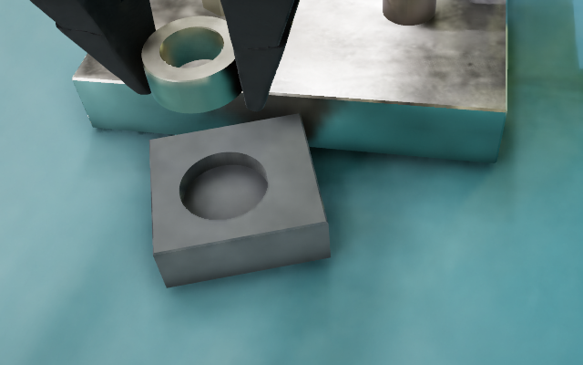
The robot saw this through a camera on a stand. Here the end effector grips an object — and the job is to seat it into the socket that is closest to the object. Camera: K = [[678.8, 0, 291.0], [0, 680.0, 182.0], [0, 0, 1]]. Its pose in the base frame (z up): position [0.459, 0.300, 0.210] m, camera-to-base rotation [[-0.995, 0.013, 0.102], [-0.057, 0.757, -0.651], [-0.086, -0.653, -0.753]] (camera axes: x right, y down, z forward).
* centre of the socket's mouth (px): x=223, y=184
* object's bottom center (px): x=199, y=79
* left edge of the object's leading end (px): x=151, y=90
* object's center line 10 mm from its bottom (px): x=192, y=48
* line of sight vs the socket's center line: 42.1°
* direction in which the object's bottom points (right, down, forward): [0.08, 0.64, 0.76]
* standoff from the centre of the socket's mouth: 48 mm
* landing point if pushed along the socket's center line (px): x=229, y=200

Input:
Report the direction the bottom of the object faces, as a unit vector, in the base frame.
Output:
[0.00, -0.01, -1.00]

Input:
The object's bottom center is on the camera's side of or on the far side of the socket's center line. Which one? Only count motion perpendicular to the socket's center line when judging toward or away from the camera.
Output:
camera's side

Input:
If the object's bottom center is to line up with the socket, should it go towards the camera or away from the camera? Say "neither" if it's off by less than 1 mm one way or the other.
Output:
away

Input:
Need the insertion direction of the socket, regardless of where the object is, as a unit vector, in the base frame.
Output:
[0.00, 0.00, -1.00]

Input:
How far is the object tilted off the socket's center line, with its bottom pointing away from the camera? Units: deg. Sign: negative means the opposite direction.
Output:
0.6

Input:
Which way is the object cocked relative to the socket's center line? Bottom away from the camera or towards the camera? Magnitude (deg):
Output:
0.6° away

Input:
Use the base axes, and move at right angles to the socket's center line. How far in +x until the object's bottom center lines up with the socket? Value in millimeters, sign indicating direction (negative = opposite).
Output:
3
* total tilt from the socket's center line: 0.6°
